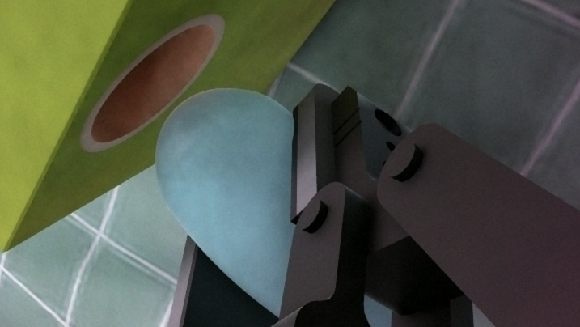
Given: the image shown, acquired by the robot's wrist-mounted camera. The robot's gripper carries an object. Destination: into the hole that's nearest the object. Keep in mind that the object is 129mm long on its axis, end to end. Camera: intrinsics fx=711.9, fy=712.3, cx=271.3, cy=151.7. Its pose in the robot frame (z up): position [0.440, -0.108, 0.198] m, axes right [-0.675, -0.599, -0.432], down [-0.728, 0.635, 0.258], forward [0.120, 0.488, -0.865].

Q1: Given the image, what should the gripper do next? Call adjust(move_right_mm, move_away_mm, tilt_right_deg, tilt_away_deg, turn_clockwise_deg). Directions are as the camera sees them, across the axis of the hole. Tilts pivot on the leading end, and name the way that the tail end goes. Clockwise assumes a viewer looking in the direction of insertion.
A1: adjust(0.0, -2.6, -1, -1, 0)
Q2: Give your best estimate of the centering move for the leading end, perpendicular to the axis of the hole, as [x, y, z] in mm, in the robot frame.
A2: [0.0, -1.4, 2.2]
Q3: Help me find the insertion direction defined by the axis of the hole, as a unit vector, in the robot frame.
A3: [1.00, 0.02, 0.00]
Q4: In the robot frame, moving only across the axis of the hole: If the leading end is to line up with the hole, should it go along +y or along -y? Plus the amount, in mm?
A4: 1 mm -y
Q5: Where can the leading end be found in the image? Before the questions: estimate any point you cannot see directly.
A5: (177, 108)
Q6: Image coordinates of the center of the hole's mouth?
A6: (155, 85)
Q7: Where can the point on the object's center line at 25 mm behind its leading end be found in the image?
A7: (264, 198)
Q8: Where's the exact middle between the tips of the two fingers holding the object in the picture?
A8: (290, 194)
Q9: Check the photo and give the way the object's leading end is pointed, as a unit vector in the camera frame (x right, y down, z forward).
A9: [-0.69, -0.71, 0.11]
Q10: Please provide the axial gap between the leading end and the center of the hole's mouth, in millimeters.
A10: 6
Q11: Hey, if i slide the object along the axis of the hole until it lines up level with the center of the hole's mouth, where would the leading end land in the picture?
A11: (158, 88)
